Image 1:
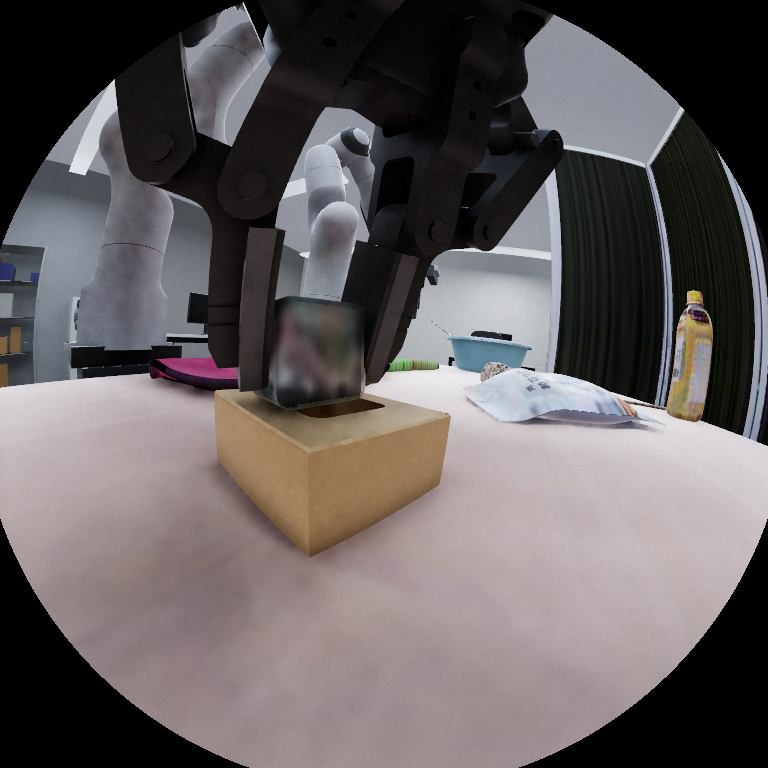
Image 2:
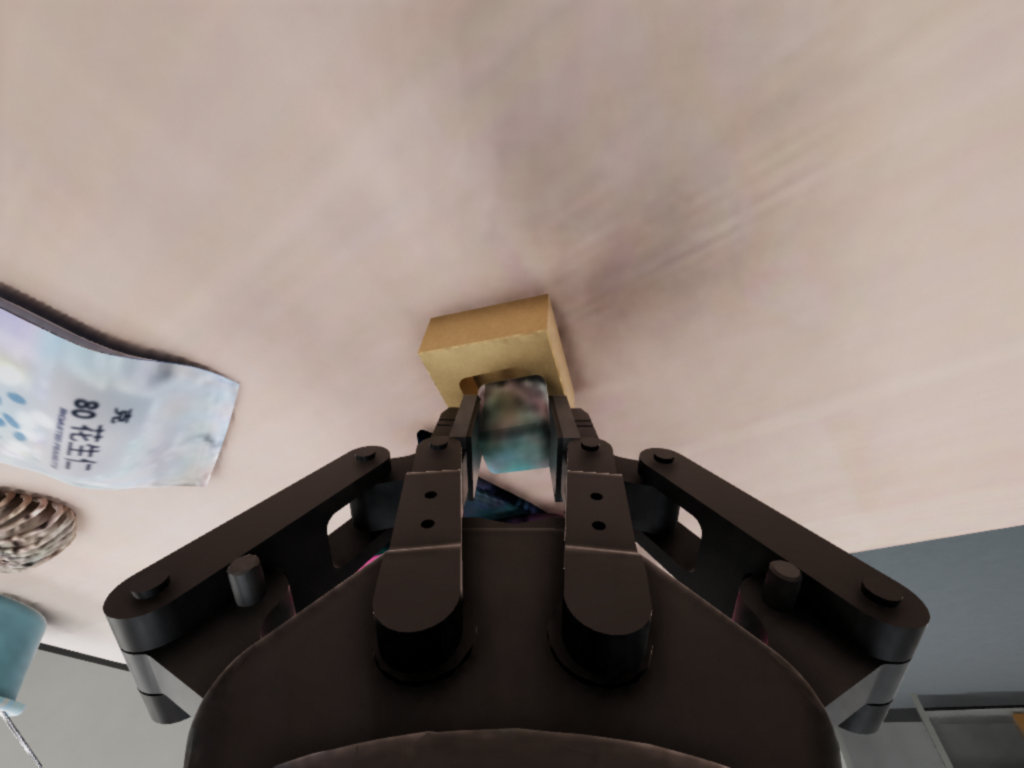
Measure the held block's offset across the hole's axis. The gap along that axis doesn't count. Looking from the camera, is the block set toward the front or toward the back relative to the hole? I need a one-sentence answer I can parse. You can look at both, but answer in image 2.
It is set toward the front.
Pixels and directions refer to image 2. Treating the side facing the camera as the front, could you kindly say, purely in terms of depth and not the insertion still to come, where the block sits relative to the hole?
In front of it
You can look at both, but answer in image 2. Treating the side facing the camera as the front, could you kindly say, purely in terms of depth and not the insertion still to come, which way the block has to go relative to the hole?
Toward the back
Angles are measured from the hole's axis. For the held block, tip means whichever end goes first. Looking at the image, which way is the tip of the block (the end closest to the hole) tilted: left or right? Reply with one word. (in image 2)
left
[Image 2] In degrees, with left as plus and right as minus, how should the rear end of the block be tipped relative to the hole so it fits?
+3.9°
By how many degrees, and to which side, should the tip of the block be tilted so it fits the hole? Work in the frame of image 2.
3.9° to the right
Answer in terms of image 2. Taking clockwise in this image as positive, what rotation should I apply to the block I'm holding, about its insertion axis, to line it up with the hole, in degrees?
-5.3°
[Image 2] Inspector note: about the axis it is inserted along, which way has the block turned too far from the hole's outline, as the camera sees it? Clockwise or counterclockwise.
clockwise
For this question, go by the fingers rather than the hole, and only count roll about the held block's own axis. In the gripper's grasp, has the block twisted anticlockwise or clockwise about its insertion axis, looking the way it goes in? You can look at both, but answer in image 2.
Anticlockwise
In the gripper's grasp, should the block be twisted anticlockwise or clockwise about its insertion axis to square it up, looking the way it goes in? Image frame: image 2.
Clockwise
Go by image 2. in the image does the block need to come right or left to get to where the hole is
left
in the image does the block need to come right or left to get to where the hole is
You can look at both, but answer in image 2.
left
